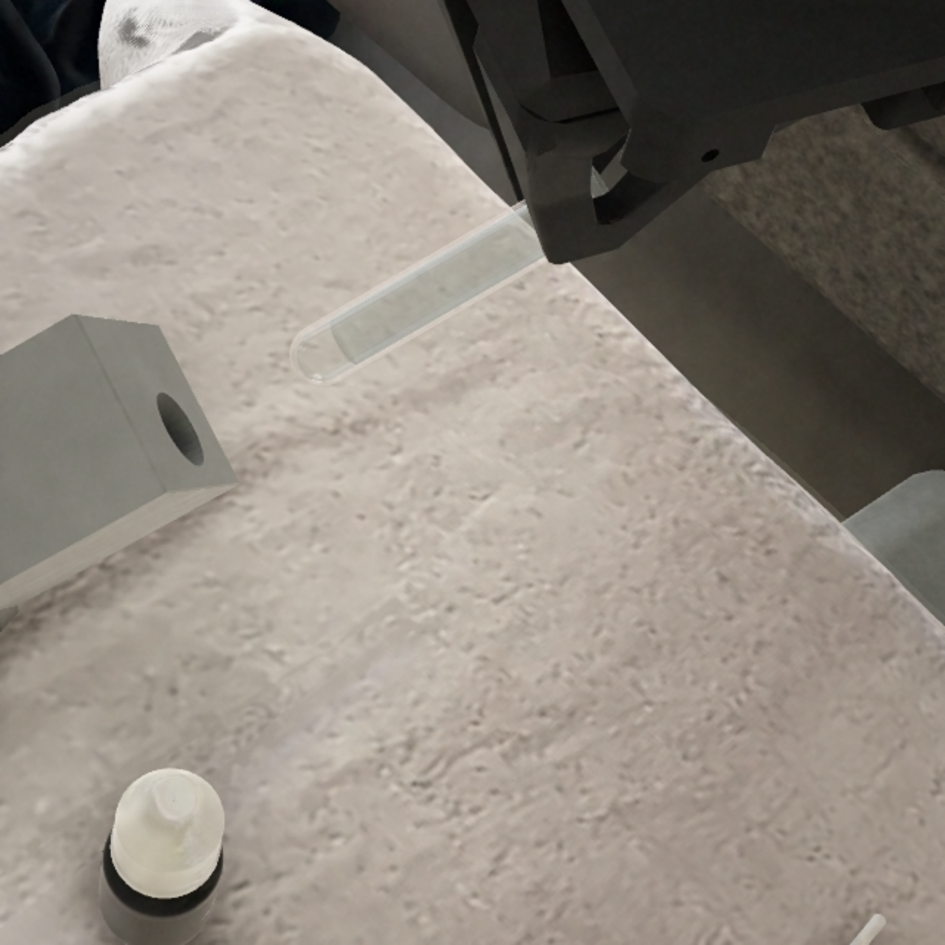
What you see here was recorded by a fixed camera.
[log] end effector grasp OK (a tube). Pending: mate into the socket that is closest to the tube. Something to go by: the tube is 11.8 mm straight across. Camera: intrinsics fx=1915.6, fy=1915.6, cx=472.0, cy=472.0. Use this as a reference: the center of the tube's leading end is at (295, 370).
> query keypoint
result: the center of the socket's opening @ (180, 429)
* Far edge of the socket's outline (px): (191, 423)
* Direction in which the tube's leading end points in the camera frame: [-0.85, 0.47, 0.23]
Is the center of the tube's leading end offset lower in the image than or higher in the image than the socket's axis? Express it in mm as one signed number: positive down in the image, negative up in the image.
0.8
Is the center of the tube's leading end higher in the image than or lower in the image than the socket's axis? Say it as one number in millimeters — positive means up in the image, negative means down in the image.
-0.8
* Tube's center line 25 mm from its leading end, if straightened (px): (409, 306)
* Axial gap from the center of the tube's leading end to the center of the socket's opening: 24.5 mm
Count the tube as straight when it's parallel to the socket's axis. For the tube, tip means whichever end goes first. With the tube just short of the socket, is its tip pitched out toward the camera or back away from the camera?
Back away from the camera
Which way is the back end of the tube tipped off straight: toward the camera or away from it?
The back end is tipped toward the camera.
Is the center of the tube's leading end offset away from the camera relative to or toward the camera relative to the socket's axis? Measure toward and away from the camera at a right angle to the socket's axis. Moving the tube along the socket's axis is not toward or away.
Away
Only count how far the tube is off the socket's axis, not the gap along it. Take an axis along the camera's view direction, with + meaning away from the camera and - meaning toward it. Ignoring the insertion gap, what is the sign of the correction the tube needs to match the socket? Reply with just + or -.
-
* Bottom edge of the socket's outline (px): (201, 465)
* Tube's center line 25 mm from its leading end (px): (407, 304)
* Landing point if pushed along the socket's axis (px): (185, 431)
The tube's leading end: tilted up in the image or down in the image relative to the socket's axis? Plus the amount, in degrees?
1° down
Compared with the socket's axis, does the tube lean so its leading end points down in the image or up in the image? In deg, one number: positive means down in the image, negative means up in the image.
1
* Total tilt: 3°
